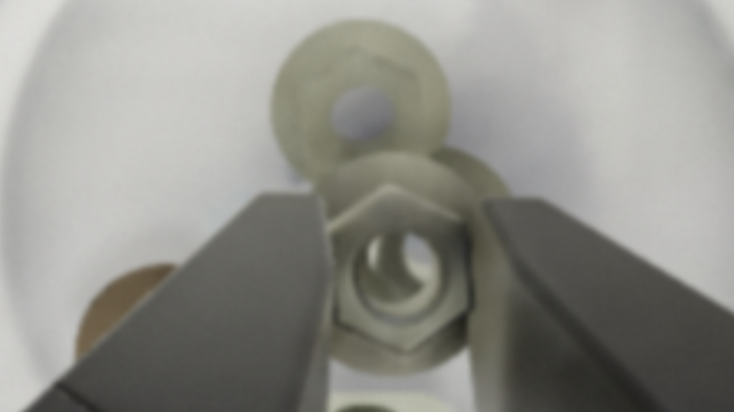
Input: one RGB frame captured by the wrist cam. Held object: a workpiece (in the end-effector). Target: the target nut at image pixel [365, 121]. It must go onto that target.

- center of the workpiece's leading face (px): (391, 262)
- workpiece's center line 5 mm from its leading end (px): (398, 273)
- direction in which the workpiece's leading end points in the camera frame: [-0.03, 0.10, 0.99]
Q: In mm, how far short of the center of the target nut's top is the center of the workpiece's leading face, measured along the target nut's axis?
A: Hard to tell when looking along the axis: about 12 to 26 mm. A look from the side would settle it.
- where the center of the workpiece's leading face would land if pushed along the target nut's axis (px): (372, 190)
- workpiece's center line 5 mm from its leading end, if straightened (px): (397, 285)
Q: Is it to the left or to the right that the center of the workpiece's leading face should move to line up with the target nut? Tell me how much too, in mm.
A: 0.5 mm left
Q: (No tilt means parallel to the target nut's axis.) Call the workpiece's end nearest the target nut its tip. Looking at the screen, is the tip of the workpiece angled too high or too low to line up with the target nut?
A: Too low
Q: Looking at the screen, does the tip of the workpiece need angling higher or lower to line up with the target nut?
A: Higher
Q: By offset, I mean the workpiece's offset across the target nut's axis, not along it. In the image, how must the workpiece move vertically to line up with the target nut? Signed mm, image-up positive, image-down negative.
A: +5.2 mm
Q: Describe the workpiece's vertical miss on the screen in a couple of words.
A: Too far down
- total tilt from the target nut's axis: 9 deg
